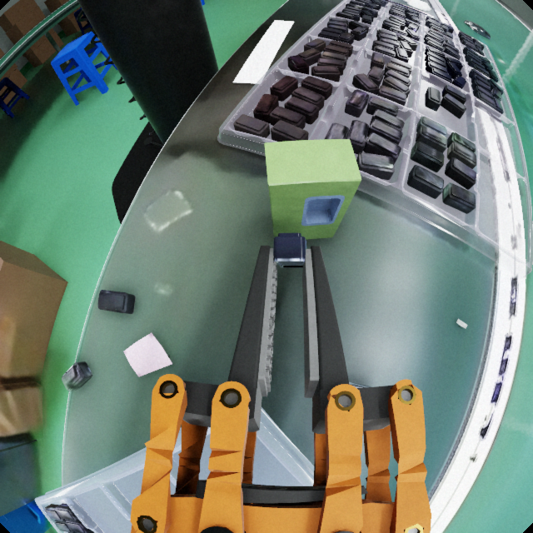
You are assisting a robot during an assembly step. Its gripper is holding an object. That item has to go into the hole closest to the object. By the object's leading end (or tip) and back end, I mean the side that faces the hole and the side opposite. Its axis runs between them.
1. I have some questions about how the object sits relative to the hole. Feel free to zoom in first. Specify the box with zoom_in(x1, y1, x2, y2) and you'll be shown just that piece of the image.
zoom_in(220, 150, 380, 310)
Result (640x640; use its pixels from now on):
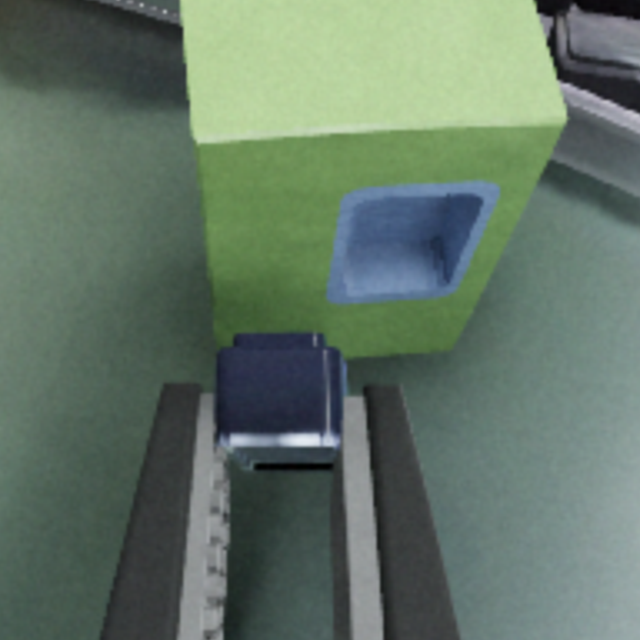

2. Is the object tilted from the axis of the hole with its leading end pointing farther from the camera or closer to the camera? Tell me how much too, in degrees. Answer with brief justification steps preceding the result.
If it were straight, the object would be seen about 70° from end-on
It's seen about 77° from end-on
Its back end leans 77 - 70 = 7° farther from the camera, so its leading end points closer to the camera
=> closer, 7 deg

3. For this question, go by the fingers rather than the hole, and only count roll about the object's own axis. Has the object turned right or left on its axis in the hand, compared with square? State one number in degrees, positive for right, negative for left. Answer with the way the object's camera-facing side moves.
-6

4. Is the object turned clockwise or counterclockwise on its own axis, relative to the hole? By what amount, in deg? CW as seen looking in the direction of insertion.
counterclockwise, 7 deg

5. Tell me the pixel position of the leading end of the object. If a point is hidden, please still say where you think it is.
(287, 354)

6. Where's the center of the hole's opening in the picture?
(406, 249)

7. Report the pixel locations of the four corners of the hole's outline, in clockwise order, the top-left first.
(354, 200), (487, 193), (446, 289), (337, 296)

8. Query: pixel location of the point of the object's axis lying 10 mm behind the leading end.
(286, 434)

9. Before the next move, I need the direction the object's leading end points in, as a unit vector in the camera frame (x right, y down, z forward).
[0.02, -0.99, 0.11]

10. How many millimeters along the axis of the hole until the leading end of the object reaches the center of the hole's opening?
13.2 mm

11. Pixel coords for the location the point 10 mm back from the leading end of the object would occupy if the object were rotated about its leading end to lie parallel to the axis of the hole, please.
(295, 432)

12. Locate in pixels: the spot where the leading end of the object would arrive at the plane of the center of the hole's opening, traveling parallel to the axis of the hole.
(276, 258)

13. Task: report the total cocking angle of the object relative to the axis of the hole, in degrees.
9 deg
